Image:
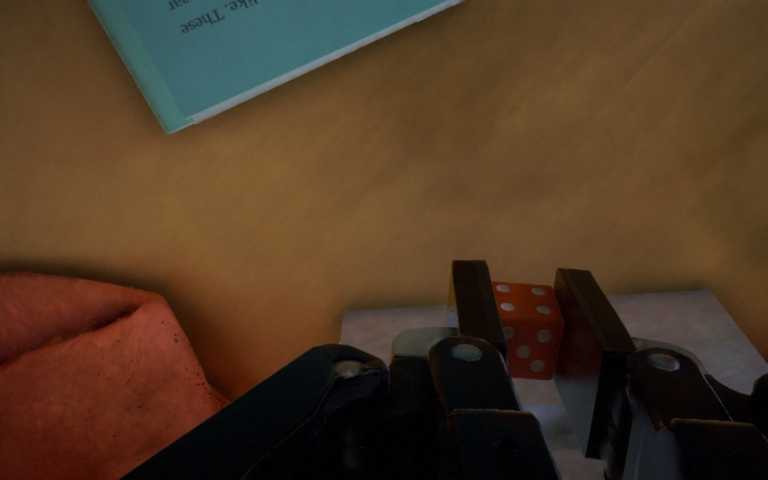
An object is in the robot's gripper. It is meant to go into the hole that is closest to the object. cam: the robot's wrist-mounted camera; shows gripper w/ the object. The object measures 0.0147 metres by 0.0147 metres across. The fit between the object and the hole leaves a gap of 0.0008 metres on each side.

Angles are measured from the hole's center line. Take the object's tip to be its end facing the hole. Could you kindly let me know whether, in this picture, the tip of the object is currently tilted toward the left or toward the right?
The tip is tilted toward the left.
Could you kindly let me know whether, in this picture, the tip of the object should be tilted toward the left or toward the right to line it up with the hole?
The tip should be tilted toward the right.
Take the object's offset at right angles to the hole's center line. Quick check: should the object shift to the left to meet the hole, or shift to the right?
It should shift to the right.
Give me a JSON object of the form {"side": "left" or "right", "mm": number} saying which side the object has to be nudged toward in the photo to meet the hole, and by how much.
{"side": "right", "mm": 8}
